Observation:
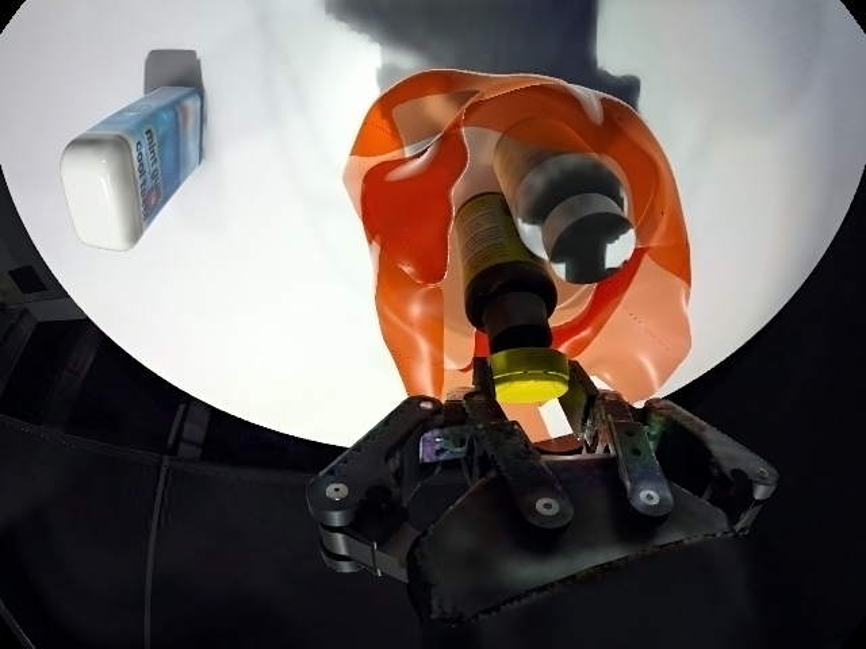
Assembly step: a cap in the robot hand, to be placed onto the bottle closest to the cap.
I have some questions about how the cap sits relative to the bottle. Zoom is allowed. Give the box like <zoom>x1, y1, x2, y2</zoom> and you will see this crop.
<zoom>440, 290, 580, 430</zoom>
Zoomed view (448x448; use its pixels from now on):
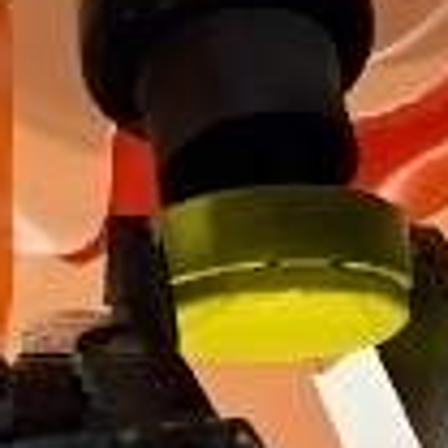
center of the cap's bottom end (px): x=274, y=234
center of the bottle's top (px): x=260, y=177
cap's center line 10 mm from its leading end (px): x=277, y=299
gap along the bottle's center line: 8.9 mm
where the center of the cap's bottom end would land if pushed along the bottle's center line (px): x=263, y=185
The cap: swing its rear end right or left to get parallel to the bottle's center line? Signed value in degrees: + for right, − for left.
+9.1
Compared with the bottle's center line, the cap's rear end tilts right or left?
left
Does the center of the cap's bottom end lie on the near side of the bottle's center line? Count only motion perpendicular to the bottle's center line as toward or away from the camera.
no
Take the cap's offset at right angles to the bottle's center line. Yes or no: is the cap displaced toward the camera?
No
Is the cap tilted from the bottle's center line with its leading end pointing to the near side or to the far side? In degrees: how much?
12.7° to the near side
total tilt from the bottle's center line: 15.6°
